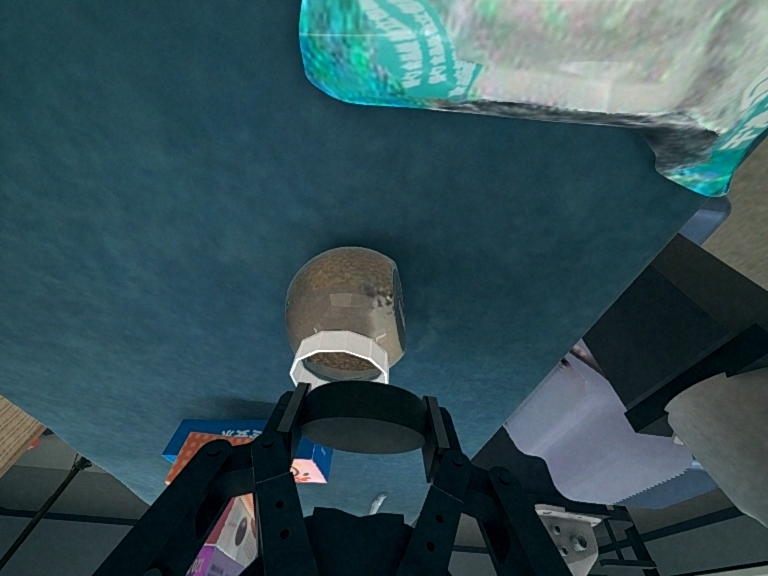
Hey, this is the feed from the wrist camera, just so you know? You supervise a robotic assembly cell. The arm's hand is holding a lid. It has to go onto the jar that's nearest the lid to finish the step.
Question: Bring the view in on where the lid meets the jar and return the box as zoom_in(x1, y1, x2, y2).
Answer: zoom_in(250, 260, 480, 490)
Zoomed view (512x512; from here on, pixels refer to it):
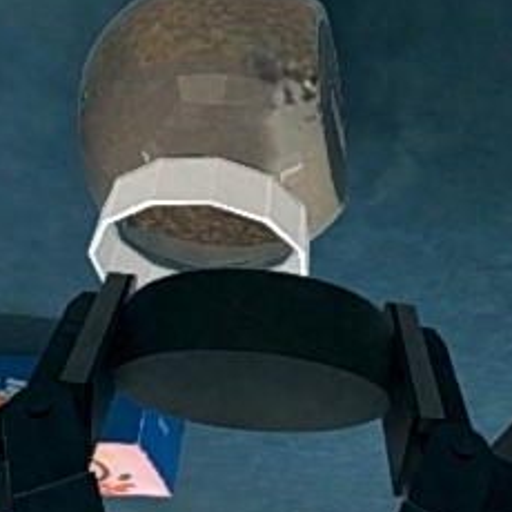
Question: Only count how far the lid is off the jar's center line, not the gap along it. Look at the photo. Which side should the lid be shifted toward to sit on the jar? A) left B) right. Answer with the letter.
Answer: A
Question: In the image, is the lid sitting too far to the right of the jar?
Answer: Yes
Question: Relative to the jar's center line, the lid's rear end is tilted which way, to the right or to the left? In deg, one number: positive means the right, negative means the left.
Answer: 0
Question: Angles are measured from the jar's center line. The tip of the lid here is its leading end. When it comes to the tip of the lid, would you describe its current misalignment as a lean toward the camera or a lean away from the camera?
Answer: Toward
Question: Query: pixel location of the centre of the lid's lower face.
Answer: [258, 323]
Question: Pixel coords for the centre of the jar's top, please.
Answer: [199, 268]
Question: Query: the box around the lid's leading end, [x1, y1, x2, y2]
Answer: [127, 267, 389, 366]
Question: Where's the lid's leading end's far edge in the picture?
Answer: [248, 364]
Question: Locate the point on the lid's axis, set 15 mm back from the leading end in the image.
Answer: [251, 388]
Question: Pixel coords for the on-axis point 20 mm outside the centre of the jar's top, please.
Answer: [186, 341]
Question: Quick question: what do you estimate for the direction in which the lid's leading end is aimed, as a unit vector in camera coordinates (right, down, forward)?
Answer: [0.06, -0.74, 0.67]
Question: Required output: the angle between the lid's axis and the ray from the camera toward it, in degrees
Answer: 70 degrees
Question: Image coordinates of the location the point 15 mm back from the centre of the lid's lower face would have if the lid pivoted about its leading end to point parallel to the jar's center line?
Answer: [252, 385]
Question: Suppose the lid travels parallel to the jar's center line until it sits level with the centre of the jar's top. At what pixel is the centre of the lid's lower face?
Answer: [263, 274]
